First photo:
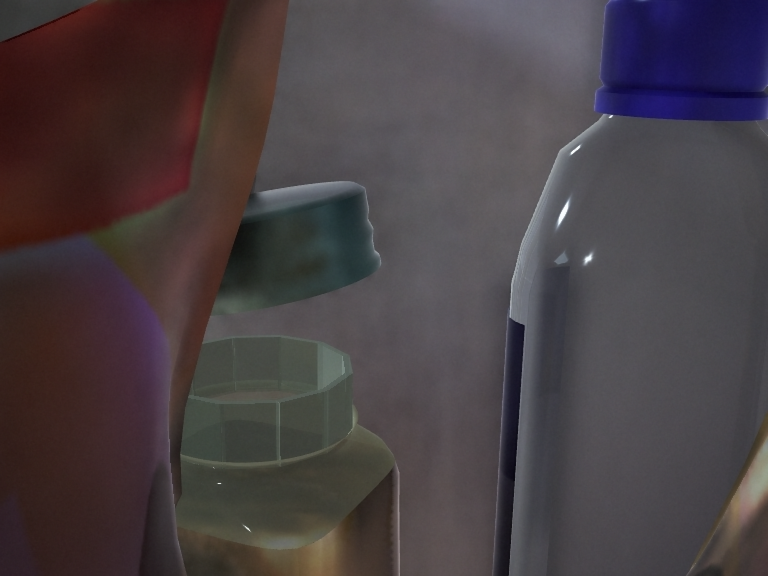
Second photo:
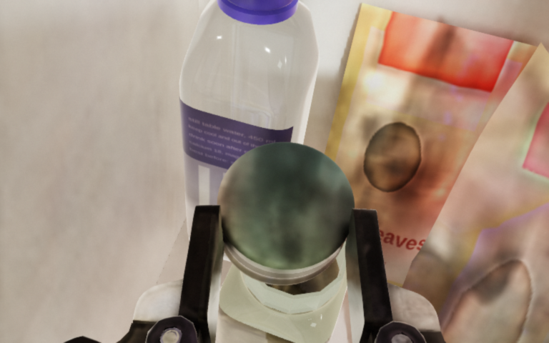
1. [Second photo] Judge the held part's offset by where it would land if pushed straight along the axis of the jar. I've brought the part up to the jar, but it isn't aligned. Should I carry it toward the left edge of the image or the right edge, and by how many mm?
The right edge, 7 mm
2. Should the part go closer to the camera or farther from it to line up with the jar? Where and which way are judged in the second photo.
Closer
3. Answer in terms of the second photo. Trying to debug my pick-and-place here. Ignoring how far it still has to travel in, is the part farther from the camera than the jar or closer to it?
Farther
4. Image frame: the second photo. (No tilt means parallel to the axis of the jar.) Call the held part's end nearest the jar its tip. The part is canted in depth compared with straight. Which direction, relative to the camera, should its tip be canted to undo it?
Toward the camera
